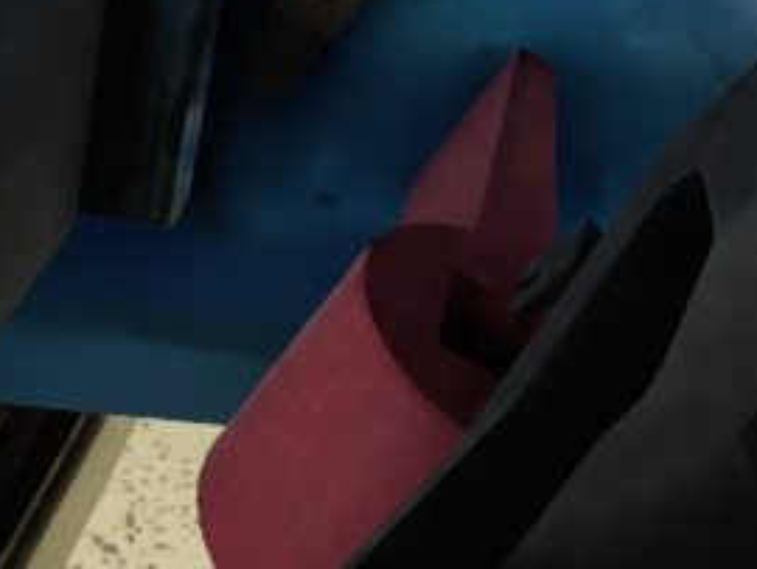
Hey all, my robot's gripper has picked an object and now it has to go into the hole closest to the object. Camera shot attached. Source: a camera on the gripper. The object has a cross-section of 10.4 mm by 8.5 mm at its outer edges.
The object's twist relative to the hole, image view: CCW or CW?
CW

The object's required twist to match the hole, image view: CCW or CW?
CCW

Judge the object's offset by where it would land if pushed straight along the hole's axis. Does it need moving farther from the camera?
Yes.

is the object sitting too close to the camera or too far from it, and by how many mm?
too close to the camera, 2.9 mm

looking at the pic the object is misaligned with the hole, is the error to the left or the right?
to the right

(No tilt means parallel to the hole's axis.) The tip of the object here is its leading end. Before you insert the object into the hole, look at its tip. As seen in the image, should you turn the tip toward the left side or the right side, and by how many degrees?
The right side, 9 degrees
